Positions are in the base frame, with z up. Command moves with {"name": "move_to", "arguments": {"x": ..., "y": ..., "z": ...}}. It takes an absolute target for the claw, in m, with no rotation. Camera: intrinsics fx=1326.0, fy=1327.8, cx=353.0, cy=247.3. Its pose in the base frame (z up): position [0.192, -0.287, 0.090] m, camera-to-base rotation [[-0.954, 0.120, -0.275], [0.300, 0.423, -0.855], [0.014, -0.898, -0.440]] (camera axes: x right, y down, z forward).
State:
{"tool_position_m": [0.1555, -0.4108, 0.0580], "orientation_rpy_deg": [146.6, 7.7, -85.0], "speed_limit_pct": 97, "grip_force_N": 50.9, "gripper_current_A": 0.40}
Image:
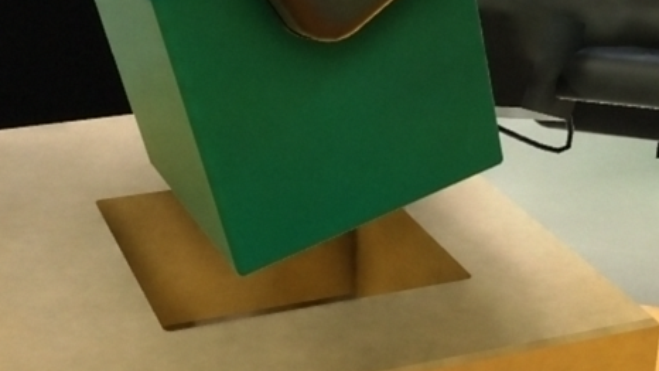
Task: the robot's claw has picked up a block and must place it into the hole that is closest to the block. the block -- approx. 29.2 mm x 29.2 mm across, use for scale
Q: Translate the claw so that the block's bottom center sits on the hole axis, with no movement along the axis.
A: {"name": "move_to", "arguments": {"x": 0.1608, "y": -0.4096, "z": 0.0580}}
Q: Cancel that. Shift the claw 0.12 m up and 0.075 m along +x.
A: {"name": "move_to", "arguments": {"x": 0.2305, "y": -0.4108, "z": 0.1780}}
